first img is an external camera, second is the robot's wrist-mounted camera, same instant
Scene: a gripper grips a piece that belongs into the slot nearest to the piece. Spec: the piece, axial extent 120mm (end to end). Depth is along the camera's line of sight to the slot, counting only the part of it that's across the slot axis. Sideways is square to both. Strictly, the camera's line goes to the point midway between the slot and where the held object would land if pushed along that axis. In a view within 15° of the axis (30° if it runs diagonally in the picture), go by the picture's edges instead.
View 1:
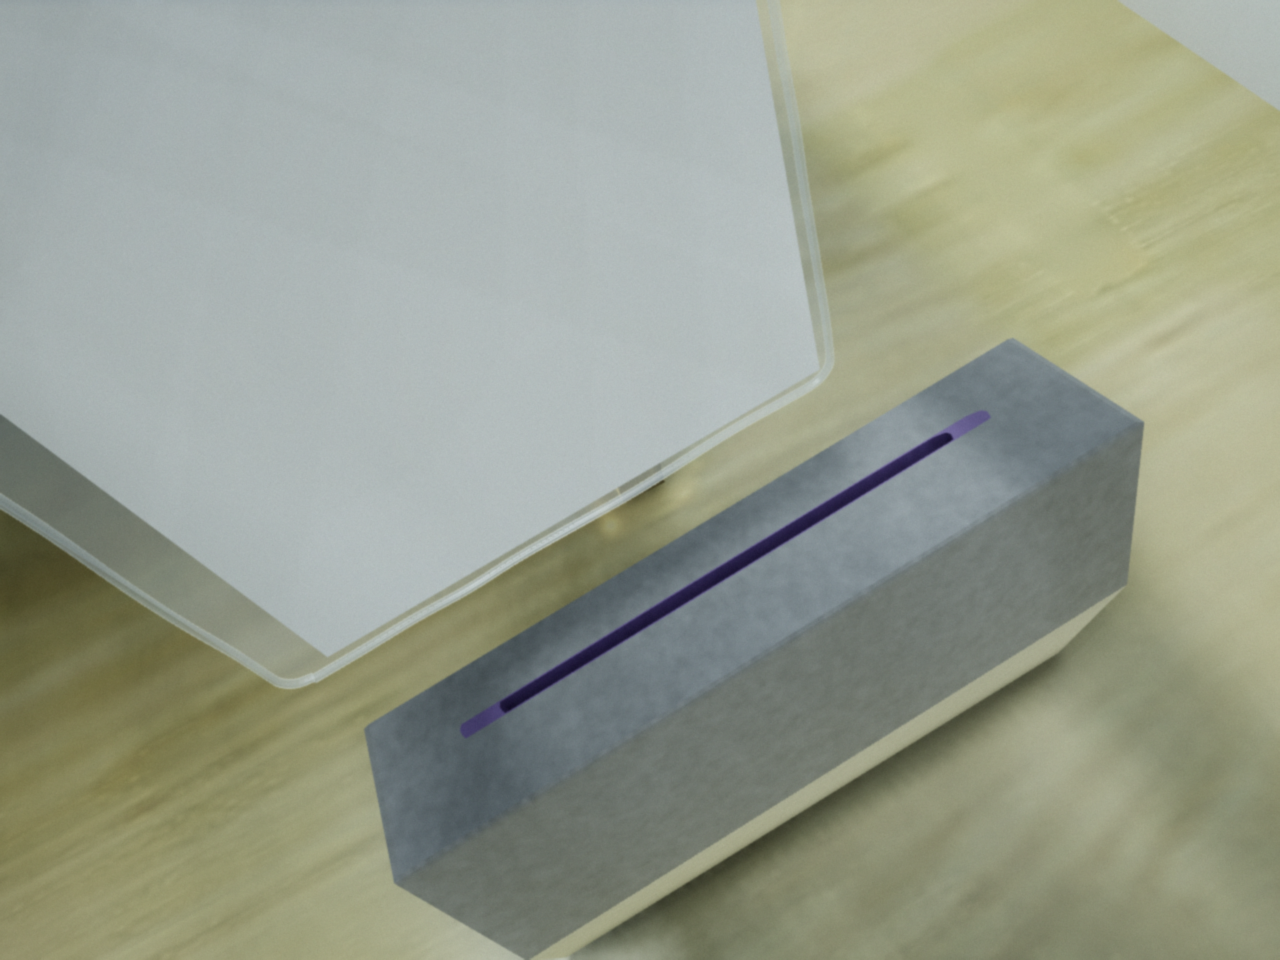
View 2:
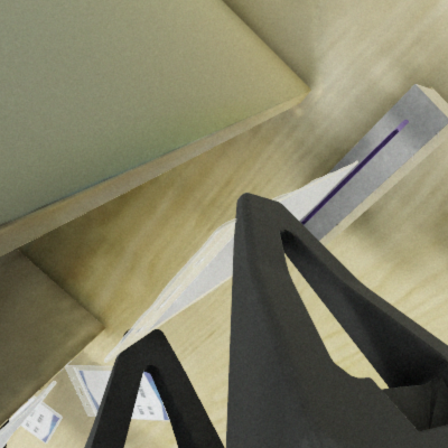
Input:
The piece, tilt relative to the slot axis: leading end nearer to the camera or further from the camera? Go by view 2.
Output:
Further
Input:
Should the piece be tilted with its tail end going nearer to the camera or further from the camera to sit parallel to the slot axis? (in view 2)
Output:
Further
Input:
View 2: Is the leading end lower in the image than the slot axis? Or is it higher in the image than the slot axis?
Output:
Lower
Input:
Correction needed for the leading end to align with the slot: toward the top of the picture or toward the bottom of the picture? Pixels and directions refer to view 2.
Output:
Up
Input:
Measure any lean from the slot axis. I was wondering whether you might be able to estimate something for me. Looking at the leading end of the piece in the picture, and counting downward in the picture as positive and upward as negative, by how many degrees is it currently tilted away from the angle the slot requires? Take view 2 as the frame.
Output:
-6°
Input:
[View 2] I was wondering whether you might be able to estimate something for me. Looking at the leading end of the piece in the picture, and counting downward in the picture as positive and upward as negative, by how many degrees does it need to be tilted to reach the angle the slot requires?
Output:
+6°
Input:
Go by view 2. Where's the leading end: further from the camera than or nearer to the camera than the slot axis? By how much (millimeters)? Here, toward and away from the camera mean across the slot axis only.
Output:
12.8 mm further
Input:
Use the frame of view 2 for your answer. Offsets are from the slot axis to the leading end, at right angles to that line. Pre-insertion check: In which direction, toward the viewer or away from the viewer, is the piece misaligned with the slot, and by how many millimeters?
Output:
Away from the viewer, 12.8 mm
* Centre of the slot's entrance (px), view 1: (729, 568)
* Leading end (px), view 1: (572, 531)
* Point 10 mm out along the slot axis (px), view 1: (710, 526)
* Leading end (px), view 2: (309, 210)
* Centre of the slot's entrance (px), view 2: (345, 181)
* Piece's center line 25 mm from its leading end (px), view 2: (289, 223)
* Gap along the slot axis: 25.8 mm
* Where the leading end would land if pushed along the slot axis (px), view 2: (329, 203)
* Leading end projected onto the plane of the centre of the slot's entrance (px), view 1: (644, 641)
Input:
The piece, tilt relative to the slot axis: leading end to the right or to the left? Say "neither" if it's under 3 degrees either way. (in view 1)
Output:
neither
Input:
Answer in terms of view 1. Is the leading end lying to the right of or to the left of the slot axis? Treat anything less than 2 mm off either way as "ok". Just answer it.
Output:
Left
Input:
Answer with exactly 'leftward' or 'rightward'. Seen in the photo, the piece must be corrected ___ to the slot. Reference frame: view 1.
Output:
rightward
